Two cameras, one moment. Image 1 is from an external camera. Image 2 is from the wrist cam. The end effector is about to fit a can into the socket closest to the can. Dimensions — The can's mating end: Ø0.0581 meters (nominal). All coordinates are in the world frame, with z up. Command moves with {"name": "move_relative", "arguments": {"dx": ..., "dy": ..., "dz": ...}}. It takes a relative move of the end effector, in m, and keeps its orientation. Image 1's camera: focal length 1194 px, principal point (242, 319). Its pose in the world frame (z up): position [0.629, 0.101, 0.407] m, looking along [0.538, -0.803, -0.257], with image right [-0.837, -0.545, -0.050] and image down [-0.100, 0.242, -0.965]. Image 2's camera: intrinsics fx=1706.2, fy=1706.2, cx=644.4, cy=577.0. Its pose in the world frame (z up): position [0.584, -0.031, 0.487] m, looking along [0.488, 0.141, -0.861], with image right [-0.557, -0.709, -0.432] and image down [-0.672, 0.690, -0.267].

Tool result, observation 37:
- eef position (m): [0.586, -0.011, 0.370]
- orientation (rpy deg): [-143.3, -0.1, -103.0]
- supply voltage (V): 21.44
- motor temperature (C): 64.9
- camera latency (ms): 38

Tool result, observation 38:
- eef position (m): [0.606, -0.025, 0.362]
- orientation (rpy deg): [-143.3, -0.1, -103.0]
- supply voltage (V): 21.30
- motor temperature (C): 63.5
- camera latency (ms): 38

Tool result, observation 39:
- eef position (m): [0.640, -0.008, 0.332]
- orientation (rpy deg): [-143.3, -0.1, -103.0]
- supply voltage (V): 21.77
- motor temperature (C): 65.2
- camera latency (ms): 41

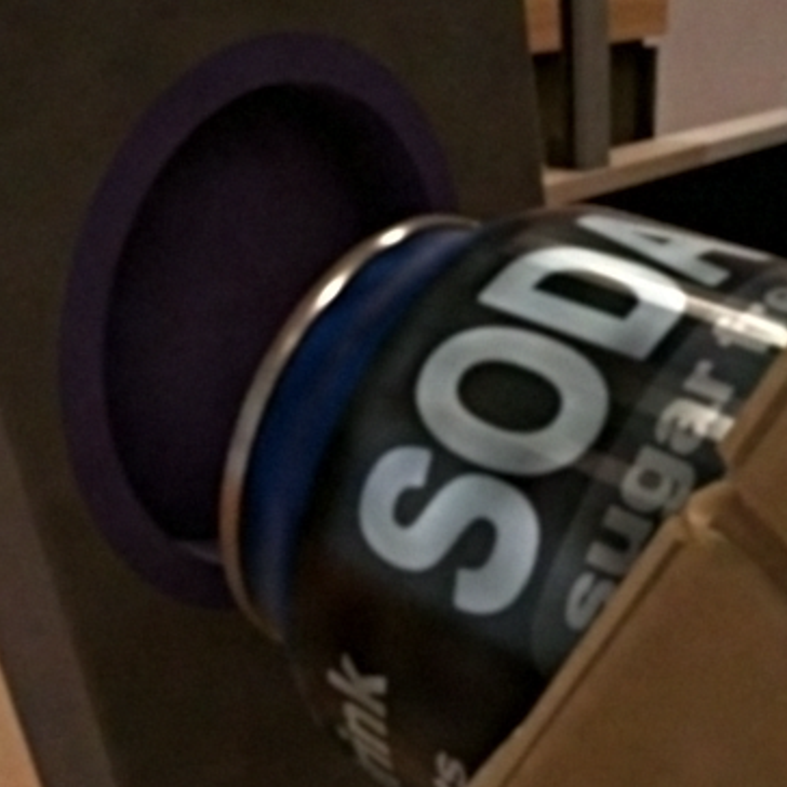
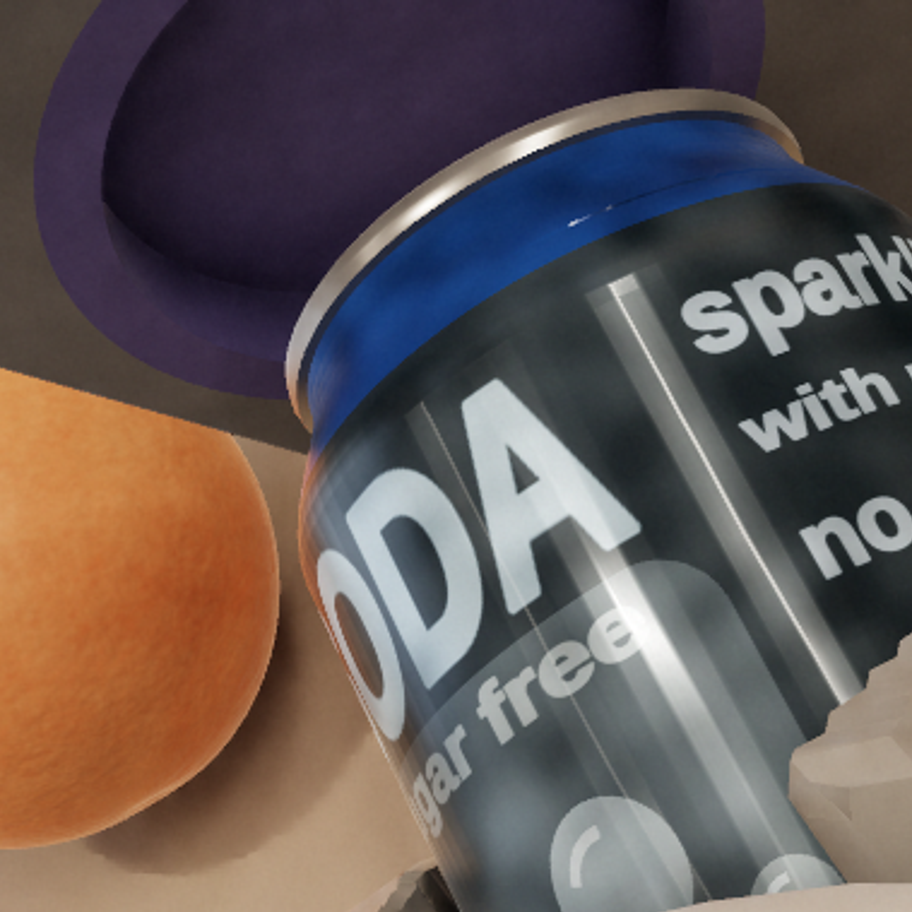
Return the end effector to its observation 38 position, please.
{"name": "move_relative", "arguments": {"dx": -0.034, "dy": -0.017, "dz": 0.030}}
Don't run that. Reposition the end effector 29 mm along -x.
{"name": "move_relative", "arguments": {"dx": -0.029, "dy": 0.000, "dz": 0.000}}
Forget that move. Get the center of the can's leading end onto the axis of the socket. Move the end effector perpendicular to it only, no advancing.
{"name": "move_relative", "arguments": {"dx": 0.000, "dy": 0.002, "dz": 0.012}}
